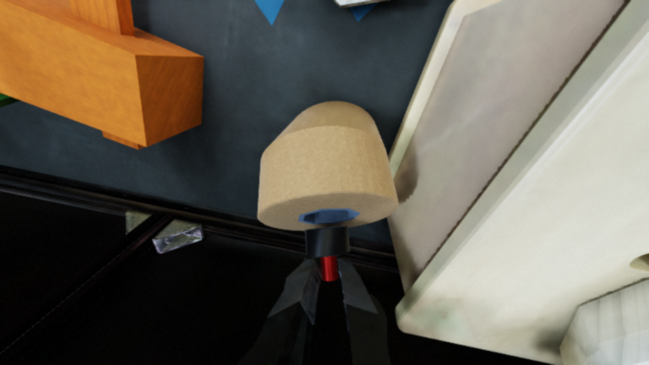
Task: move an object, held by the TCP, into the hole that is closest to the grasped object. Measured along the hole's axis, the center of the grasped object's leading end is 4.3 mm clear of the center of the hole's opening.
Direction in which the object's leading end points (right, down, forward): [-0.09, -0.98, 0.20]
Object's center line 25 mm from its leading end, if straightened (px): (329, 274)
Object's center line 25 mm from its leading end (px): (329, 272)
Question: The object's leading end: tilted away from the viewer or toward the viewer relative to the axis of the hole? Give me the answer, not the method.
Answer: Toward
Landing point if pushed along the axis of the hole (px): (325, 220)
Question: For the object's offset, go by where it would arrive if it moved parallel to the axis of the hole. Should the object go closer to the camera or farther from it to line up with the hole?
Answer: Closer
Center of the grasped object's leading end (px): (325, 227)
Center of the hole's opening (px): (328, 217)
